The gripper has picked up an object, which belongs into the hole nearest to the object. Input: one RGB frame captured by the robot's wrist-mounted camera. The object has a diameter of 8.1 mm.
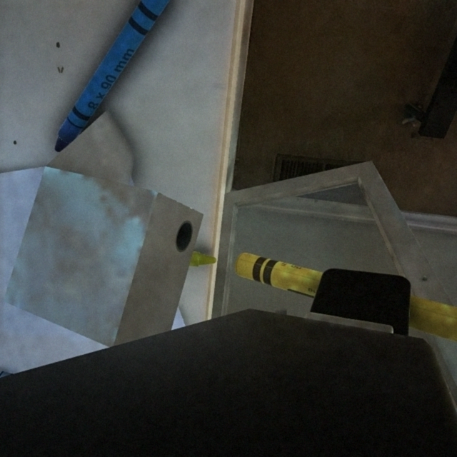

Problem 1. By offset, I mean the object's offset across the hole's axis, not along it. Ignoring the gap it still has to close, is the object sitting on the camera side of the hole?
No
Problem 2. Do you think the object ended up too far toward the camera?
No
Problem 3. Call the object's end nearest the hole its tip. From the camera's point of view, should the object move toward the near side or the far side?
Toward the near side.
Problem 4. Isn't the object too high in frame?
No
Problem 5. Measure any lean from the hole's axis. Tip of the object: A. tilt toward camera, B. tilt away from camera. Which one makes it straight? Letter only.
A
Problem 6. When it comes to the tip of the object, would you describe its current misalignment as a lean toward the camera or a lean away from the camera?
Away
